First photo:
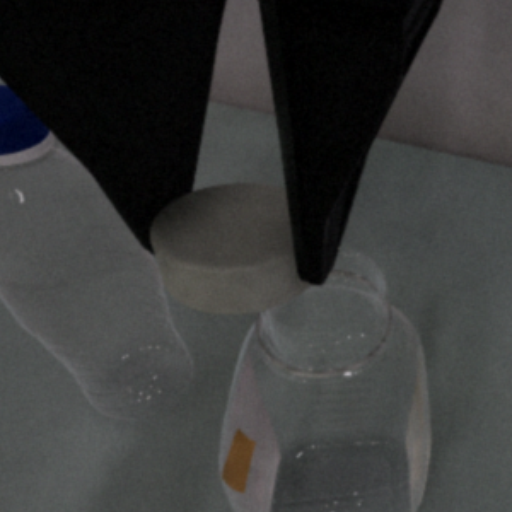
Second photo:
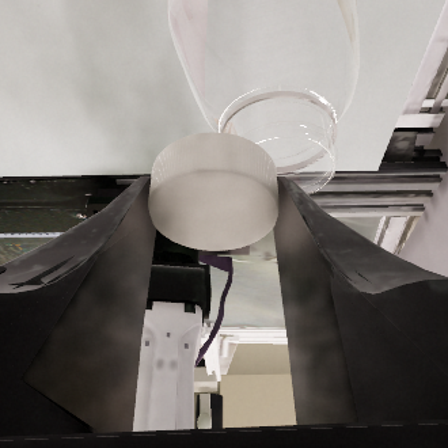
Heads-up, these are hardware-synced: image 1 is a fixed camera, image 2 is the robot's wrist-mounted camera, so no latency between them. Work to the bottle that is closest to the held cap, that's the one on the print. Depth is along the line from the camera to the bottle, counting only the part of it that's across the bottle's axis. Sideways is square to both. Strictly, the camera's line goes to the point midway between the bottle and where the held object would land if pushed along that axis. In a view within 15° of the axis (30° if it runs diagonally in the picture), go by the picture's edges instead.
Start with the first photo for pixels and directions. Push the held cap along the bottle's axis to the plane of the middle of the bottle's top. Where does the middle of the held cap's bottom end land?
[249, 269]
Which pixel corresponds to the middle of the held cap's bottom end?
[247, 262]
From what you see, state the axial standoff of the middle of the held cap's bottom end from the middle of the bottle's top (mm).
2.9
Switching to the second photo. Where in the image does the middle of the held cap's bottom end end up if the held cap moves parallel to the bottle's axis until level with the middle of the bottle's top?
[214, 171]
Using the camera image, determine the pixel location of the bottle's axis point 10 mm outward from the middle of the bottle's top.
[284, 195]
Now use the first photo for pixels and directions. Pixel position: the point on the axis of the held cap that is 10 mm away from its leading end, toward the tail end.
[242, 236]
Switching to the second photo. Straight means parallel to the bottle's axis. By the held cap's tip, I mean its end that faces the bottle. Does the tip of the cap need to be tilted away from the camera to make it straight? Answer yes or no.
no
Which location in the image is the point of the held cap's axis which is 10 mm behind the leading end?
[213, 201]
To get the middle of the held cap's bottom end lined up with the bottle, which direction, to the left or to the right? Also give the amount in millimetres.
23.2 mm right
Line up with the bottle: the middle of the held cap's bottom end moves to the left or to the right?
right
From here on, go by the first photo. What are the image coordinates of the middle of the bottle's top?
[323, 286]
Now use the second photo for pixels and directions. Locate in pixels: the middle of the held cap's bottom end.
[214, 178]
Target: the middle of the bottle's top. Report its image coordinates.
[281, 171]
